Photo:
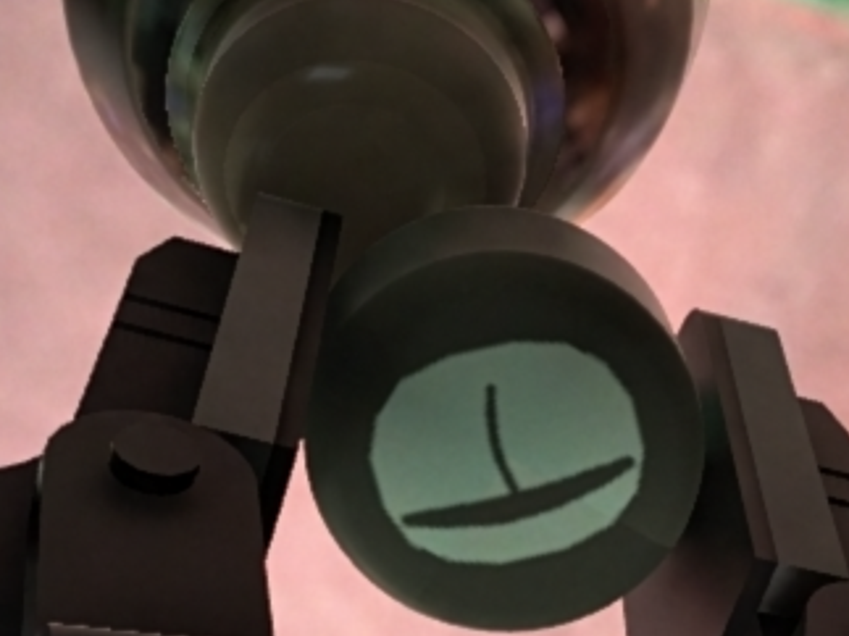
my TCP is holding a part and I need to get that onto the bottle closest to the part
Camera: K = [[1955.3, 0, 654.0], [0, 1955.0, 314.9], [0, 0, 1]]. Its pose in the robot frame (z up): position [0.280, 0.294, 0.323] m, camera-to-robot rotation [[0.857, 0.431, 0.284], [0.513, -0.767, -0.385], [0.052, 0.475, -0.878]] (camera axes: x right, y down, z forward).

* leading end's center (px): [494, 382]
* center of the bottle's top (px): [355, 184]
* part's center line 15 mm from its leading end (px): [505, 454]
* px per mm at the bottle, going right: 13.2
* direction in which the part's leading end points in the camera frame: [-0.13, -0.31, 0.94]
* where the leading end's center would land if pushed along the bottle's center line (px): [495, 343]
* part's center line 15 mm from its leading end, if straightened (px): [490, 489]

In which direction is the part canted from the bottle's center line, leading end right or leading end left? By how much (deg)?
left, 3°

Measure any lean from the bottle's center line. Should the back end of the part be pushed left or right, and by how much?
Left, 3°

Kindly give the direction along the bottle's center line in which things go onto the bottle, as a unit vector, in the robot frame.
[0.00, 0.00, -1.00]

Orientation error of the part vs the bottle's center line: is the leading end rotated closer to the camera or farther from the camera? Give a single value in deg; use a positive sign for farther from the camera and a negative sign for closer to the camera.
+11

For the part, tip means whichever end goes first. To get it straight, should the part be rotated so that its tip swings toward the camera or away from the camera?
Toward the camera

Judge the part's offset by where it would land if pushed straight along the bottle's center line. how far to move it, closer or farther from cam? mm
closer, 12.6 mm

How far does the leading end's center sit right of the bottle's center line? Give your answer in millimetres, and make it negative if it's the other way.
+12.3

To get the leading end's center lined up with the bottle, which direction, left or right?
left

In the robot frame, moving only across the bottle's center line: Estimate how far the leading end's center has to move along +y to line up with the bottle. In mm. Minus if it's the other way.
+7.0

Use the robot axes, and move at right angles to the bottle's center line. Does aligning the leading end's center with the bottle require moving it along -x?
yes

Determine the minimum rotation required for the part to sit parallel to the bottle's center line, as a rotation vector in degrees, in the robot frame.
[11, 1, 0]
